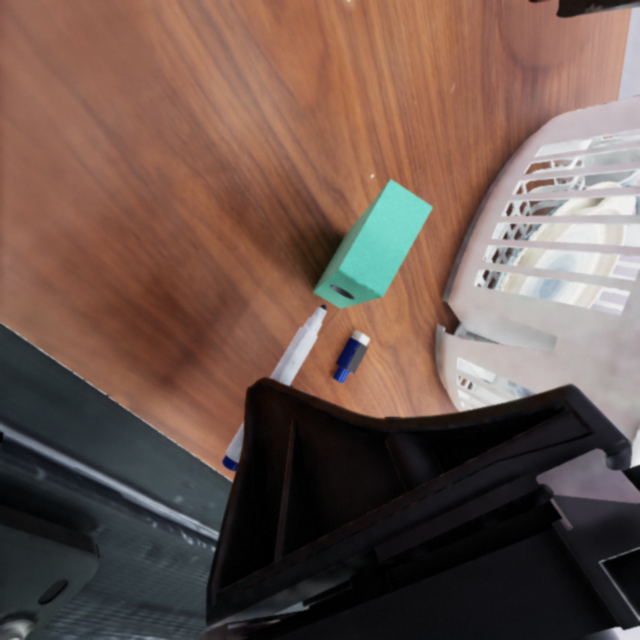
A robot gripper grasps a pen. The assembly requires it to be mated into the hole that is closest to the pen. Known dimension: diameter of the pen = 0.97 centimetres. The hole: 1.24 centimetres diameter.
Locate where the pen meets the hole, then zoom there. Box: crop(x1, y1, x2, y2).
crop(270, 230, 420, 380)
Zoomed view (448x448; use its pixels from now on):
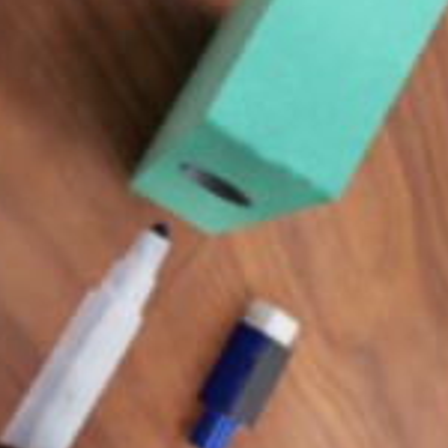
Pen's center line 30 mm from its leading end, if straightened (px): (70, 386)
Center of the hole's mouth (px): (216, 186)
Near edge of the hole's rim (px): (220, 179)
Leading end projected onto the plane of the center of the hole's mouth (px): (196, 168)
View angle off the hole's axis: 78°
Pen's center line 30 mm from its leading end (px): (68, 385)
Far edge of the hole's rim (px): (212, 192)
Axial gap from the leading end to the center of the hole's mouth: 10.8 mm
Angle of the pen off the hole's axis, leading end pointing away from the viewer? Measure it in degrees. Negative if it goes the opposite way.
+4
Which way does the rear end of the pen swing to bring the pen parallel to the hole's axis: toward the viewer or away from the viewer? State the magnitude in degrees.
Away, 4°
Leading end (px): (163, 224)
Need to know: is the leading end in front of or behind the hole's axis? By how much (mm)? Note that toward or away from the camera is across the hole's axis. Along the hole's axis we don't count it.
Can't tell exactly from this view: somewhere between 9.0 mm in front and 2.0 mm behind. A closer look or another angle would help.
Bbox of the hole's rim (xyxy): [184, 166, 248, 205]
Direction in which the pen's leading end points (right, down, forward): [0.50, -0.85, 0.16]
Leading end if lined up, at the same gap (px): (184, 241)
